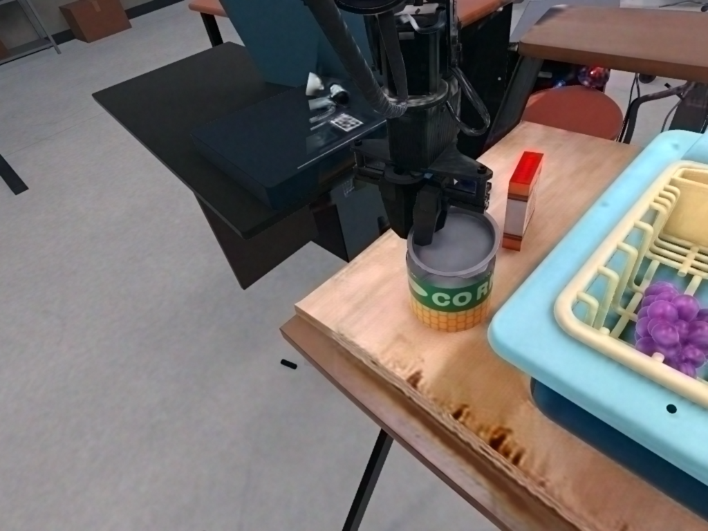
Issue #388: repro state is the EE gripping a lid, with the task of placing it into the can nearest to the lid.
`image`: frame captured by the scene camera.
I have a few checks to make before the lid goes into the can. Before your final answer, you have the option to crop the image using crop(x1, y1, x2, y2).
crop(360, 150, 530, 320)
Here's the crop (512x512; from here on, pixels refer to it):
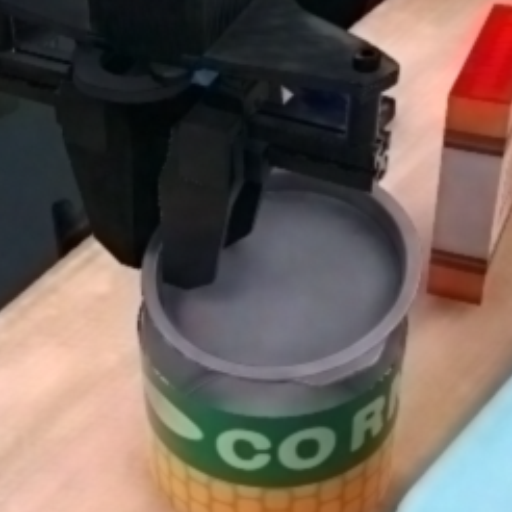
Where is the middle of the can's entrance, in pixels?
[269, 324]
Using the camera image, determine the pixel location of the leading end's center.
[278, 285]
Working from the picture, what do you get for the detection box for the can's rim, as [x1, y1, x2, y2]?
[144, 242, 401, 417]
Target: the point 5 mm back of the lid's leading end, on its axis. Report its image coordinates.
[277, 272]
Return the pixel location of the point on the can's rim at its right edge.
[402, 324]
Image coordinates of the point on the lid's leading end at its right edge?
[403, 280]
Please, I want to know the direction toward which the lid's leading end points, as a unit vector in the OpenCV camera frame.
[0.24, 0.56, 0.79]
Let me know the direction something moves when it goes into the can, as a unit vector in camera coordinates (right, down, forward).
[0.15, 0.70, 0.69]
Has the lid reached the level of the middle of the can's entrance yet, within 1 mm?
No
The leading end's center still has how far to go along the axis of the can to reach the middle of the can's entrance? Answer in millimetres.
11.9 mm
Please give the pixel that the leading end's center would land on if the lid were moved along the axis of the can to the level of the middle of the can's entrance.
[278, 320]
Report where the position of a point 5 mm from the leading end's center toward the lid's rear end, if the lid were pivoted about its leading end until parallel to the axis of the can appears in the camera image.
[279, 270]
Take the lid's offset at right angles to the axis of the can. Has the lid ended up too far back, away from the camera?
Yes
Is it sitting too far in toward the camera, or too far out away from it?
Too far out away from it
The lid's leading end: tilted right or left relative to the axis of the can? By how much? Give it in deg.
Right, 4 deg
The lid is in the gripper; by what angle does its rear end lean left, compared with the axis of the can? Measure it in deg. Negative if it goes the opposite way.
4
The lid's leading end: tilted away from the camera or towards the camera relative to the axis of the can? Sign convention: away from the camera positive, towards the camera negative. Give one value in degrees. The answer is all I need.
10
